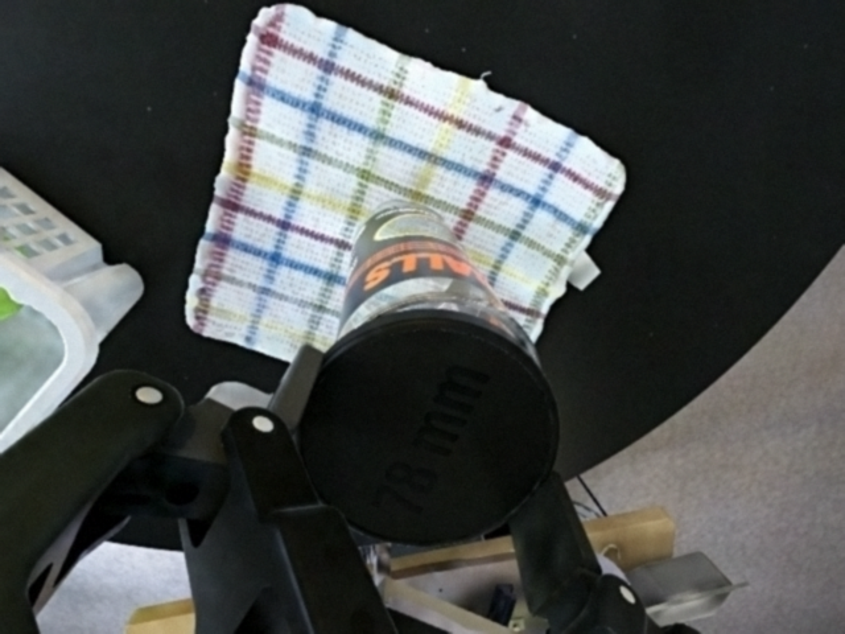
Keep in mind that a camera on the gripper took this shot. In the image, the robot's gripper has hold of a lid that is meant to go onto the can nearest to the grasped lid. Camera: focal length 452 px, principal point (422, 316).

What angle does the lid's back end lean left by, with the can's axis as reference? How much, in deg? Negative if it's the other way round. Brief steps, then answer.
Leading end at (426, 427)
10 mm back along its center line: (428, 447)
If it were straight, that would be at (430, 449)
The difference has a component of 1.7 px left
At about 3.43 px/mm, that's 1.7 / 3.43 = 0.5 mm
Its back end leans asin(0.5 / 10) = 3° that way, so its leading end points right
Final answer: +3
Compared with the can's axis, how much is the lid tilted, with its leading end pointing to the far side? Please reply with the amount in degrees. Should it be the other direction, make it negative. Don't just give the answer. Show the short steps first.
If it were straight, the lid would be seen about 38° from end-on
It's seen about 34° from end-on
Its back end leans 38 - 34 = 4° to the near side, so its leading end points to the far side
Final answer: +4
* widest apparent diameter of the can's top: 218 px
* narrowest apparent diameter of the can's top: 185 px
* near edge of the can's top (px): (417, 295)
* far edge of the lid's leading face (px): (445, 525)
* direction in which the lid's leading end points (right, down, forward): [-0.03, -0.34, 0.94]
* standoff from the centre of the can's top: 15.9 mm
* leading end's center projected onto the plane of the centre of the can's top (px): (421, 399)
